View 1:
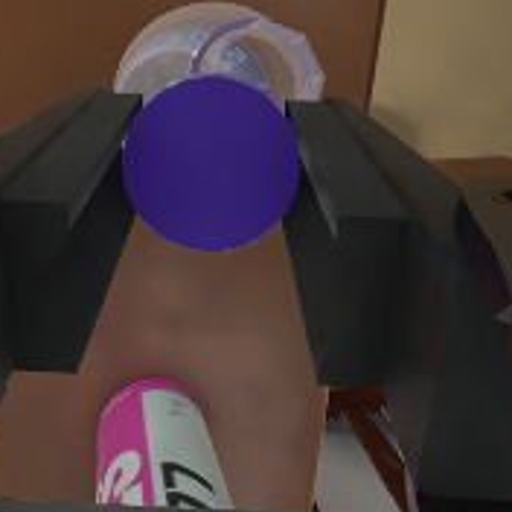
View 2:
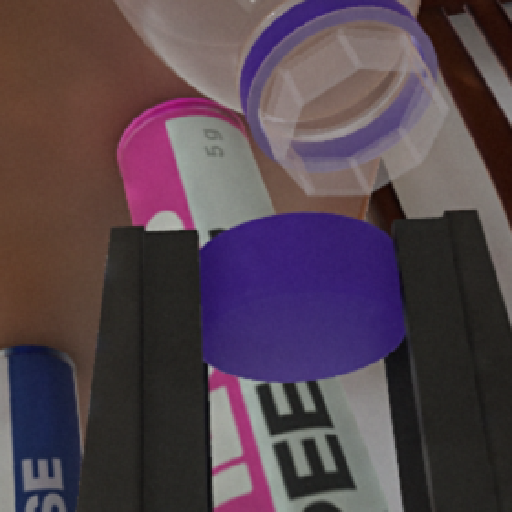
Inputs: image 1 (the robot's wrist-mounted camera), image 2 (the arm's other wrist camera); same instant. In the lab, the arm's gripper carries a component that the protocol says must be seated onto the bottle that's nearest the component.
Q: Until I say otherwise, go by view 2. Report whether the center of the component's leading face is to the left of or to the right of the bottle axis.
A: Left
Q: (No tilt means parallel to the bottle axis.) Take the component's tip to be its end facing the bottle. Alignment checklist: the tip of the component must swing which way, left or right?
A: left
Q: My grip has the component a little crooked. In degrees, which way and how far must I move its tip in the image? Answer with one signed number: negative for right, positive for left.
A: 14°
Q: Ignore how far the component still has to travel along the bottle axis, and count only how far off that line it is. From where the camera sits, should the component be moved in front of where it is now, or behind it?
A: in front
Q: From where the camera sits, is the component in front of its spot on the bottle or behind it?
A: behind
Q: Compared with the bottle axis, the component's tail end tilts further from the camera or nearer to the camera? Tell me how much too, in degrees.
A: Further, 4°
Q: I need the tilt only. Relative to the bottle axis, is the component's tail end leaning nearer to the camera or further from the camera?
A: Further
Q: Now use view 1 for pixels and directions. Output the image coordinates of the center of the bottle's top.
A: (266, 82)
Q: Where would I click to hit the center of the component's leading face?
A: (211, 156)
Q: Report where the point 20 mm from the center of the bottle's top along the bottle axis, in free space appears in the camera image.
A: (297, 71)
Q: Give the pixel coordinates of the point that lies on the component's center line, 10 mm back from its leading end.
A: (210, 166)
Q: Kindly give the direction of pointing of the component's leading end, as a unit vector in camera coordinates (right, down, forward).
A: [0.02, -0.18, 0.98]
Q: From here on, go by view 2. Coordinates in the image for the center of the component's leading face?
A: (294, 272)
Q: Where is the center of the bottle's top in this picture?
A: (363, 134)
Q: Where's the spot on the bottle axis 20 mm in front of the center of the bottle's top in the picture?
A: (414, 229)
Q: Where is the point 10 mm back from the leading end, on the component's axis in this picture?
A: (300, 330)
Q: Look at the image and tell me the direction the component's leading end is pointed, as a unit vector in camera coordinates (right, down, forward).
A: [-0.07, -0.83, 0.55]
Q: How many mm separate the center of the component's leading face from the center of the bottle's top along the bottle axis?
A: 10.3 mm
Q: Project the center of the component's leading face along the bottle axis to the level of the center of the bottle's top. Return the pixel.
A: (276, 225)
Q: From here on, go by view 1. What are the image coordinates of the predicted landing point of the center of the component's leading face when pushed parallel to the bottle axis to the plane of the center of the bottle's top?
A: (202, 154)
